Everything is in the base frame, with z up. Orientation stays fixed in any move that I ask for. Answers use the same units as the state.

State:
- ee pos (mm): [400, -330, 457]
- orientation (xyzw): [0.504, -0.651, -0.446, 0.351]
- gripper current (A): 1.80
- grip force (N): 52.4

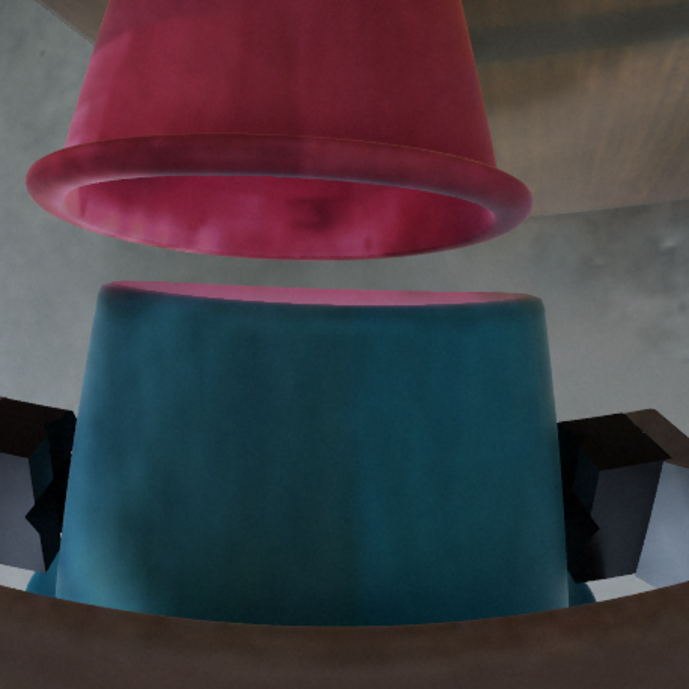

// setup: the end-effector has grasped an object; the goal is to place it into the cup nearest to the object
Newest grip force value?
52.4 N

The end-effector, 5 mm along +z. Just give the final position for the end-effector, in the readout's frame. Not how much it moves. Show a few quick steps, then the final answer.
Now at [400, -330, 457]
Move by [0, 0, 5]
x: 400 + 0 = 400
y: -330 + 0 = -330
z: 457 + 5 = 462
So: [400, -330, 462]

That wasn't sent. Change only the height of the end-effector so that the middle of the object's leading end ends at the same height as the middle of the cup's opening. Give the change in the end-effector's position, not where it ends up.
[0, 0, -9]
